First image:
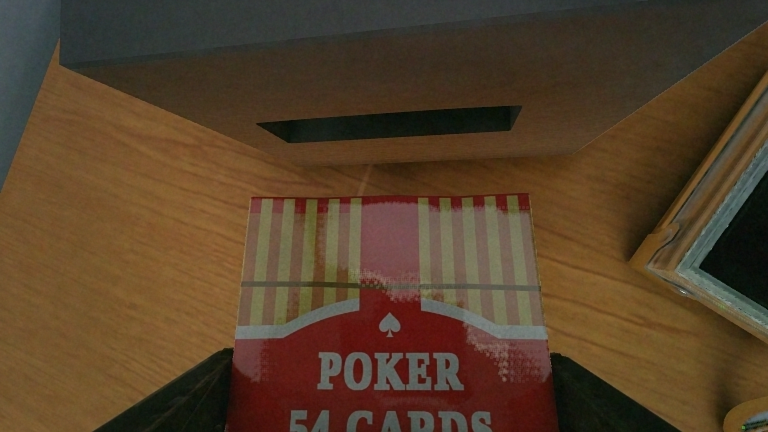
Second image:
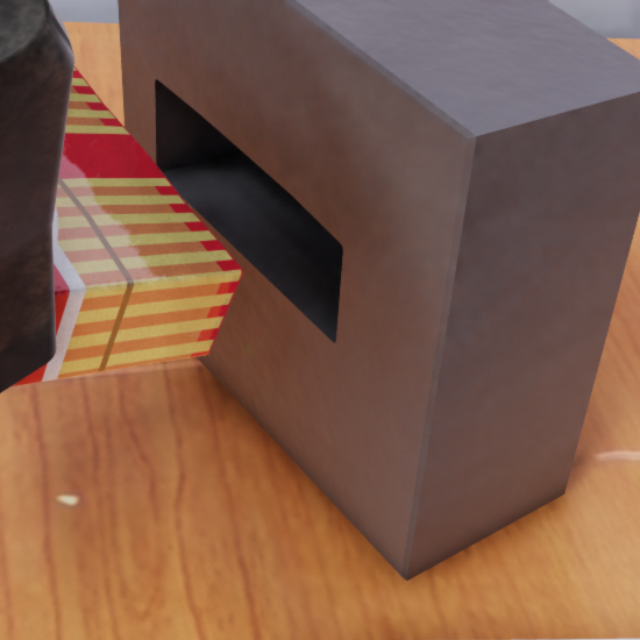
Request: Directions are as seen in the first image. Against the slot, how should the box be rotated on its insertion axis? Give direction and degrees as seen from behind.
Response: Anticlockwise 9°
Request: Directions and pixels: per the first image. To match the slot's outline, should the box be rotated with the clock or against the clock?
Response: against
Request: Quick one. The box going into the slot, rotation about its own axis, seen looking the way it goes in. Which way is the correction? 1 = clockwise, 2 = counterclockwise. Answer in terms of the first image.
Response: 2
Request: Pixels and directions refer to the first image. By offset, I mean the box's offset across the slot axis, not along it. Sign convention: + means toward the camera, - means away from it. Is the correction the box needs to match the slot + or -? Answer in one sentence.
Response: The correction is -.
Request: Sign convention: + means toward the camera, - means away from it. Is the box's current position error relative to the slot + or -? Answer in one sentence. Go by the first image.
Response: The error is +.
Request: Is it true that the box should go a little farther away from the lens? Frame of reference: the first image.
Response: Yes
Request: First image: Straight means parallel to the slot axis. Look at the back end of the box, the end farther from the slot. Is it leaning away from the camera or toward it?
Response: Toward it
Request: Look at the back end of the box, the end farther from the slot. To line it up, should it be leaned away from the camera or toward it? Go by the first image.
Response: Away
